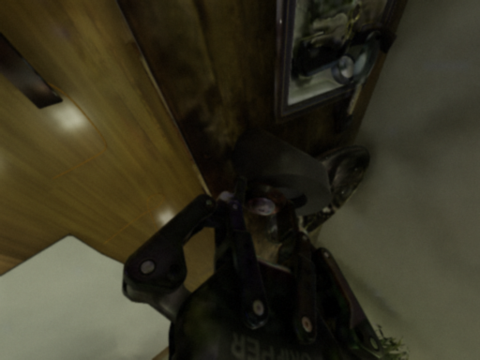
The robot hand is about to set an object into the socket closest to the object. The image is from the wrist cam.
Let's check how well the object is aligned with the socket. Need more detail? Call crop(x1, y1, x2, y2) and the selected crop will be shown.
crop(210, 110, 380, 280)
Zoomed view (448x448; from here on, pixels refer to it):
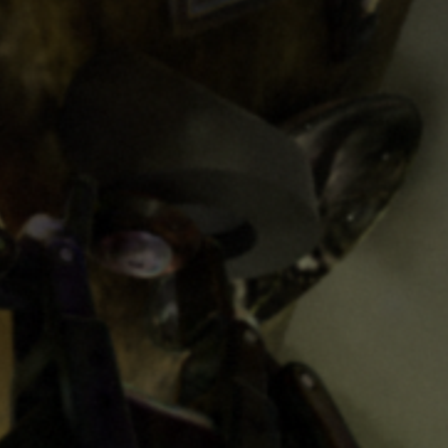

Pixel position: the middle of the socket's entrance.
(191, 236)

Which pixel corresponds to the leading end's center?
(139, 207)

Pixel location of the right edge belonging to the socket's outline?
(256, 243)

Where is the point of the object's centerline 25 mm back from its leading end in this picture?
(128, 264)

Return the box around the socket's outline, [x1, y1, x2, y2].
[130, 204, 257, 263]

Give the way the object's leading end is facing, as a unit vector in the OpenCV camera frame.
[0.23, -0.80, 0.56]

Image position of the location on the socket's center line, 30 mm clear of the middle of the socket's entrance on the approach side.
(188, 304)

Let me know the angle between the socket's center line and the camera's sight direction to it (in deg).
62°

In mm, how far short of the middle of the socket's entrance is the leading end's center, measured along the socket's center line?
2.2 mm

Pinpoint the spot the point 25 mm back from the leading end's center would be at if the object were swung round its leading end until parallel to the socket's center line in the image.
(132, 265)

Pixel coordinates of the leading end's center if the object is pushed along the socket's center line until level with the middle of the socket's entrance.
(139, 202)

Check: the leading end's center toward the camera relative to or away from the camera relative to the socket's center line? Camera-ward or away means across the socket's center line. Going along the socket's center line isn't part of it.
toward

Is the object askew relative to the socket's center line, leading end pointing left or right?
right
